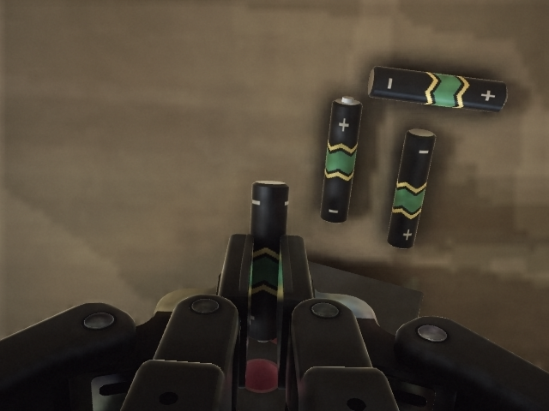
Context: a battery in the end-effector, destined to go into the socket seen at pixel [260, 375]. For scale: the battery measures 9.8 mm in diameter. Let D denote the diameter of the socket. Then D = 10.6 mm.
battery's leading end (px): [262, 339]
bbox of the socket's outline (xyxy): [240, 361, 280, 390]
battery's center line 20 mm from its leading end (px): [266, 269]
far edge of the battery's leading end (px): [263, 333]
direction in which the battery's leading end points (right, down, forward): [-0.05, 0.99, 0.15]
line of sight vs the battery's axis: 67°
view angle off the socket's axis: 46°
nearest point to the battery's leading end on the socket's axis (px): [261, 358]
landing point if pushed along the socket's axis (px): [261, 356]

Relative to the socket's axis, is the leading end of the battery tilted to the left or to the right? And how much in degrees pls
1° right

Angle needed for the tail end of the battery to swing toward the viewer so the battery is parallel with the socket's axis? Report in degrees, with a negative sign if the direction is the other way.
17

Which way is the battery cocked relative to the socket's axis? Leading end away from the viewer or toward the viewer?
toward

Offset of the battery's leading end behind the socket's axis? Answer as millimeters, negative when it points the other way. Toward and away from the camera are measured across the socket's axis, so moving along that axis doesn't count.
7.2

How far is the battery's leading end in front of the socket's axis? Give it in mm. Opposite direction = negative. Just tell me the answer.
-7.2
